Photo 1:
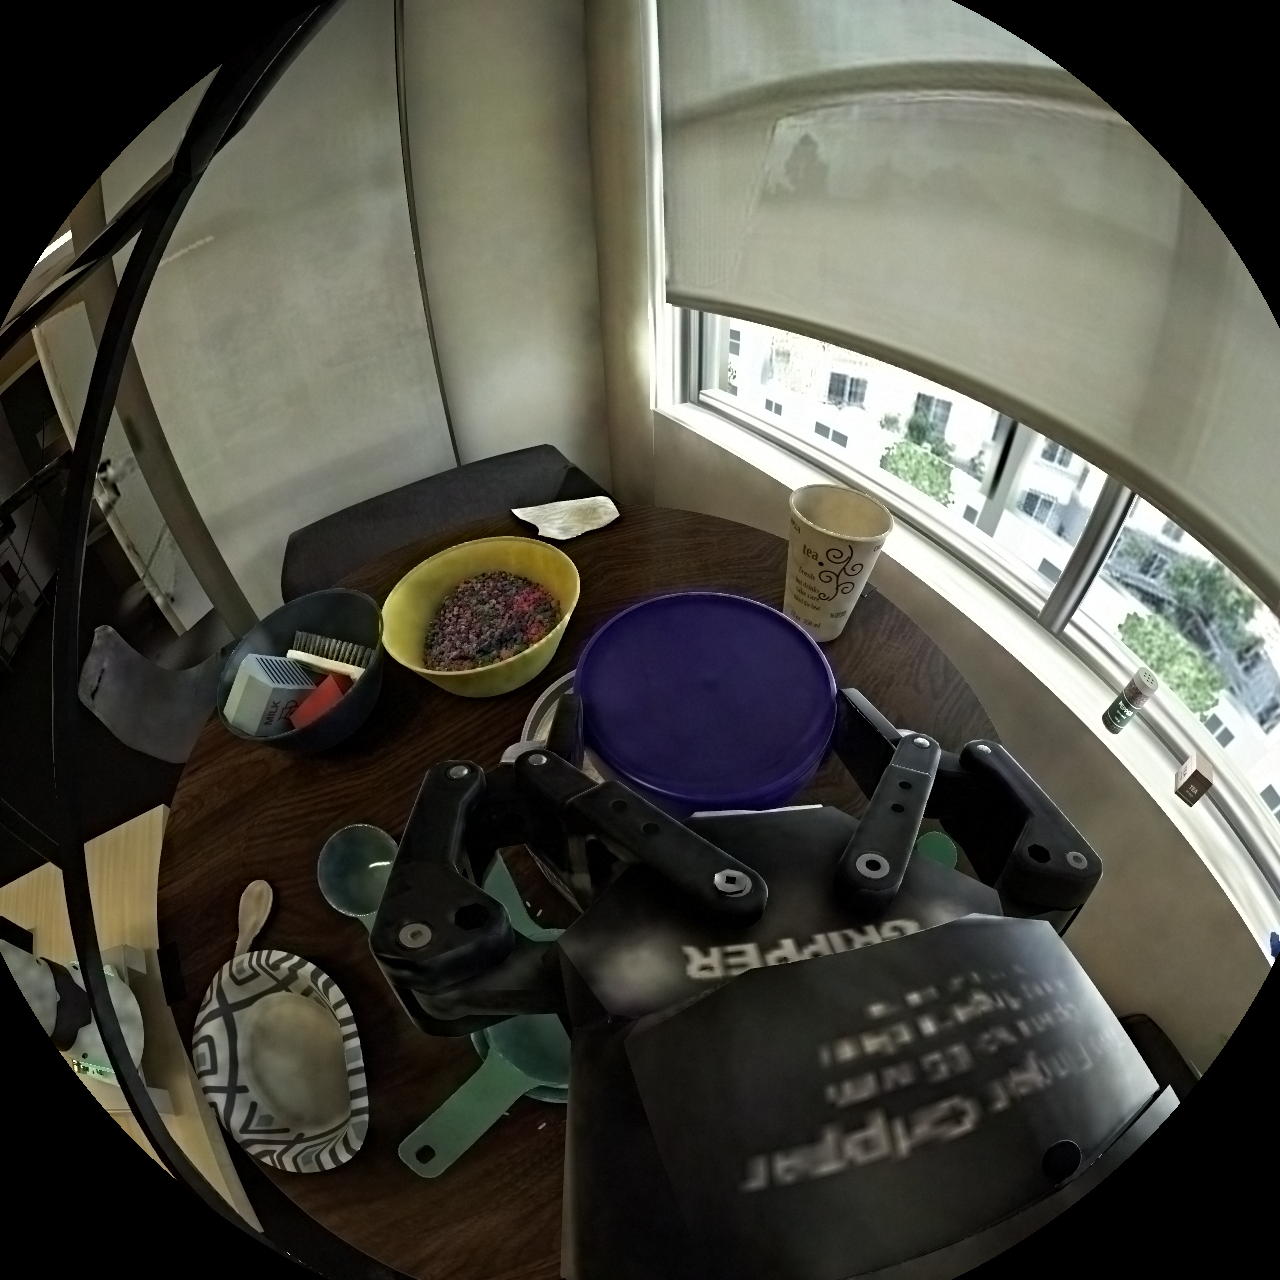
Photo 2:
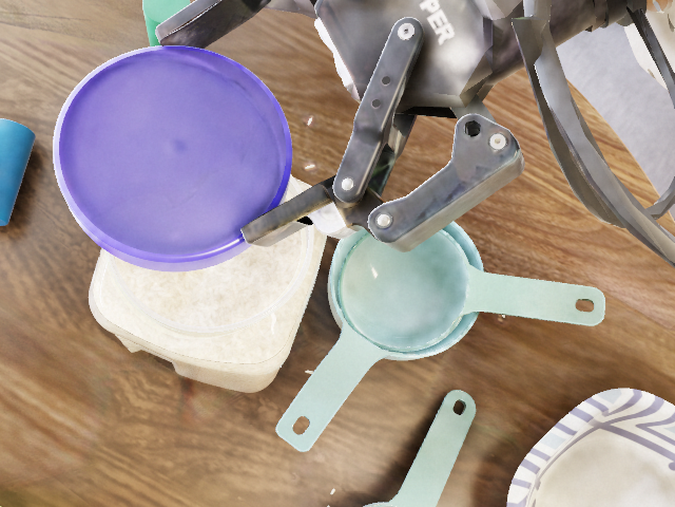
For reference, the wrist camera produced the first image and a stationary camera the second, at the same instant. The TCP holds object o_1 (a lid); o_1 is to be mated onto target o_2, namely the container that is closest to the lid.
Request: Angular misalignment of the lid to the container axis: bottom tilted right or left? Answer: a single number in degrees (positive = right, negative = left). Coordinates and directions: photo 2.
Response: -1
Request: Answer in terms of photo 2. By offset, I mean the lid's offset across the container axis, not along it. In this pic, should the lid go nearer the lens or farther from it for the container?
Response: Nearer
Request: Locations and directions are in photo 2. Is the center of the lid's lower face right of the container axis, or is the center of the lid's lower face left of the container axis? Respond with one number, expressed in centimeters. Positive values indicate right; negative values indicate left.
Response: -0.9
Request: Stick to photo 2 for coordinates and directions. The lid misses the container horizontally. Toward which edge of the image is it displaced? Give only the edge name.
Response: left
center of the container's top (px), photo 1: (630, 737)
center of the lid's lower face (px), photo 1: (705, 705)
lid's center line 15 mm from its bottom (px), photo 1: (709, 679)
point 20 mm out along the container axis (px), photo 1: (628, 707)
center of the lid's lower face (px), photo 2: (177, 162)
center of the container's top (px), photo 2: (211, 230)
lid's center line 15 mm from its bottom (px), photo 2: (174, 147)
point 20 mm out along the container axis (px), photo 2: (209, 215)
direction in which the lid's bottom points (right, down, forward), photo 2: [-0.15, 0.27, 0.95]
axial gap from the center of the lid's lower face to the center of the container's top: 1.5 cm
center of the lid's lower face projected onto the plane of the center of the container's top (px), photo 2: (180, 175)
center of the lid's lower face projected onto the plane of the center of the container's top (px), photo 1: (702, 728)
